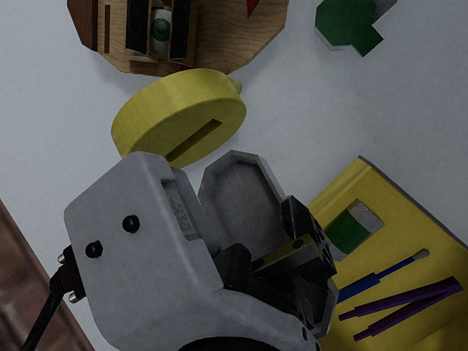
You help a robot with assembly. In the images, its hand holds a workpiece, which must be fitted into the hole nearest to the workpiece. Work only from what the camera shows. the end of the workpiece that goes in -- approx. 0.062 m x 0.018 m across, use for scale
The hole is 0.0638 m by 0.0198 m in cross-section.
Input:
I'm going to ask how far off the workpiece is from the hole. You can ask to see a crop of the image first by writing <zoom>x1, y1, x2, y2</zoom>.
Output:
<zoom>50, 50, 330, 330</zoom>
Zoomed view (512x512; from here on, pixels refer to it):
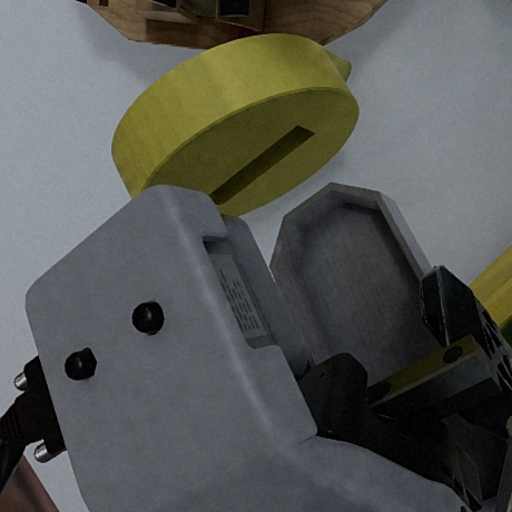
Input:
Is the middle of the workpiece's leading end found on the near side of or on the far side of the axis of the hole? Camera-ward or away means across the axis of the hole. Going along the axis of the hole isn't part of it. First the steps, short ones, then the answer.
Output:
Leading end at [316, 203], hole at [256, 168]
Gap along the axis ≈ 31.1 mm
Pushed straight in, it lands at [285, 149]
Its miss has a component of 3.2 px to the near side
Scale that way ≈ 0.8 px/mm
Offset = 3.2 / 0.8 = 4.0 mm
=> Near side
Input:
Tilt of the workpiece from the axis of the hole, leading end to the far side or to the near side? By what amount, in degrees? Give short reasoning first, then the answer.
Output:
If it were straight, the workpiece would be seen about 75° from end-on
It's seen about 64° from end-on
Its back end leans 75 - 64 = 11° to the near side, so its leading end points to the far side
=> Far side, 11 deg
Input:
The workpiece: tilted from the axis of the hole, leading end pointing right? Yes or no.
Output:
Yes
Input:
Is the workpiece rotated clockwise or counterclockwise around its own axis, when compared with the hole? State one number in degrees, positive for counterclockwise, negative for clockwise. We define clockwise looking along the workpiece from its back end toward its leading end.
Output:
0
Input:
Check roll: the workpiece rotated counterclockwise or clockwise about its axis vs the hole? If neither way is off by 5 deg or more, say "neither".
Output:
neither
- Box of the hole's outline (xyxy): [197, 125, 316, 205]
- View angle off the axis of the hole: 68 deg
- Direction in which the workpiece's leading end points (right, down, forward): [-0.40, -0.83, 0.38]
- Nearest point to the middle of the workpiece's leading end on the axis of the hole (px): [286, 222]
